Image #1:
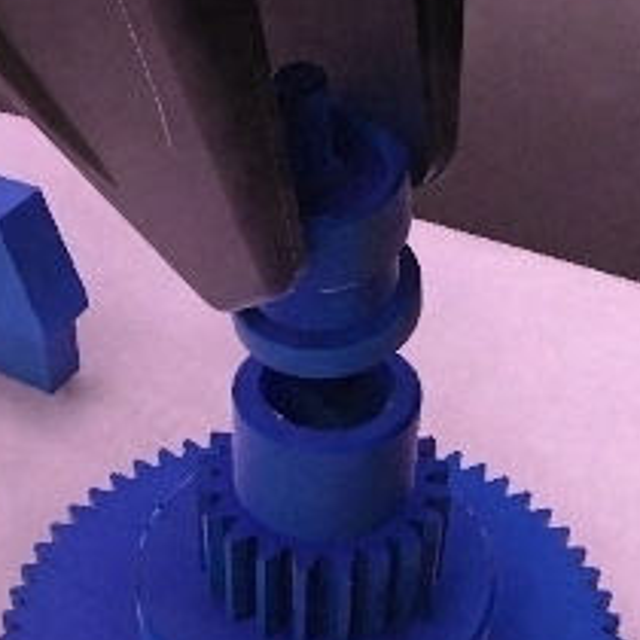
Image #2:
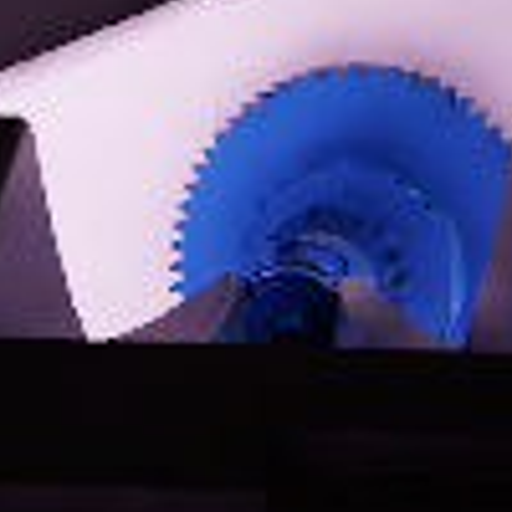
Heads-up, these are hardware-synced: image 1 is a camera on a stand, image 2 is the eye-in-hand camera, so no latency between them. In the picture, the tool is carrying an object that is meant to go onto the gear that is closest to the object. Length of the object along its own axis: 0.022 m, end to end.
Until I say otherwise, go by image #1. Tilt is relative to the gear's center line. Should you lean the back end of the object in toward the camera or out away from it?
away
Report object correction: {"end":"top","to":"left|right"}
{"end":"top","to":"right"}
